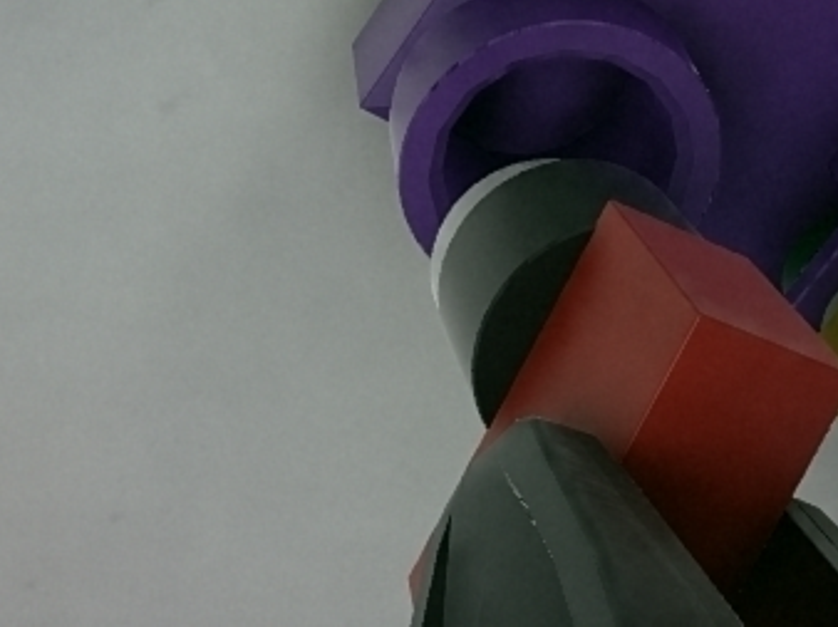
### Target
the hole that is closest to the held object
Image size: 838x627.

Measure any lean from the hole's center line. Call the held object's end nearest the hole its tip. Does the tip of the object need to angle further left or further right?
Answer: Further right

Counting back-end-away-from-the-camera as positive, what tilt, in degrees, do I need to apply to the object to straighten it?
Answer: 9 degrees

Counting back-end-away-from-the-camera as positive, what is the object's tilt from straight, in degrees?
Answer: -9 degrees

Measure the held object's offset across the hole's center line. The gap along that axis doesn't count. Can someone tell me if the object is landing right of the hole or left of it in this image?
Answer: It's landing left of it.

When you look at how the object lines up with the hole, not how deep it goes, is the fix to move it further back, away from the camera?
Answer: No

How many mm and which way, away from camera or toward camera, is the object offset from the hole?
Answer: 1 mm away from the camera.

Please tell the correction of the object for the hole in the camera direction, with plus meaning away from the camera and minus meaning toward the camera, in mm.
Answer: -1 mm
